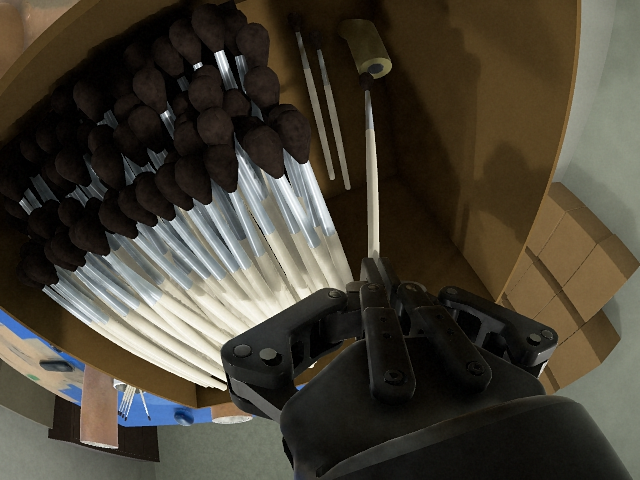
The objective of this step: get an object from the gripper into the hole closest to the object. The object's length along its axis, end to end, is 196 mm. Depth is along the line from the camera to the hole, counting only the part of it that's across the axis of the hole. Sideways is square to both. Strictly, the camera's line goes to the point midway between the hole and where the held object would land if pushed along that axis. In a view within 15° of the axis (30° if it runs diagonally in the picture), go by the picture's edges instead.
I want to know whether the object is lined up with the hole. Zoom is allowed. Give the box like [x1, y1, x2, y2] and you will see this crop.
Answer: [310, 40, 410, 140]
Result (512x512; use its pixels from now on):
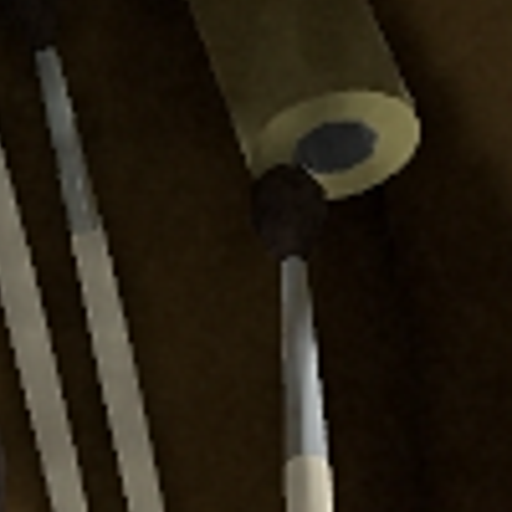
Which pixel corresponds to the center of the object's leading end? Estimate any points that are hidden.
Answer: [285, 176]
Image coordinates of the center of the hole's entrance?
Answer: [335, 147]
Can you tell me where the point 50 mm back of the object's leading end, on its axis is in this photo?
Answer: [303, 420]
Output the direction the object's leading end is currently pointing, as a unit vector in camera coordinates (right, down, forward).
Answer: [0.03, -0.98, 0.19]
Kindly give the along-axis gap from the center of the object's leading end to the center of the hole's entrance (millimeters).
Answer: 4 mm
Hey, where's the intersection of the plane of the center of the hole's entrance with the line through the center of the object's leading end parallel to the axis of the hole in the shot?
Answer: [279, 159]
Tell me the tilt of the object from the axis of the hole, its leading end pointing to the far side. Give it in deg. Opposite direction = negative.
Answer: 10
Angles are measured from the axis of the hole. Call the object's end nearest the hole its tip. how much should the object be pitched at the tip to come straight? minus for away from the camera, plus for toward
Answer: +10°
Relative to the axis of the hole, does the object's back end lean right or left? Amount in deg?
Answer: Left, 10 degrees
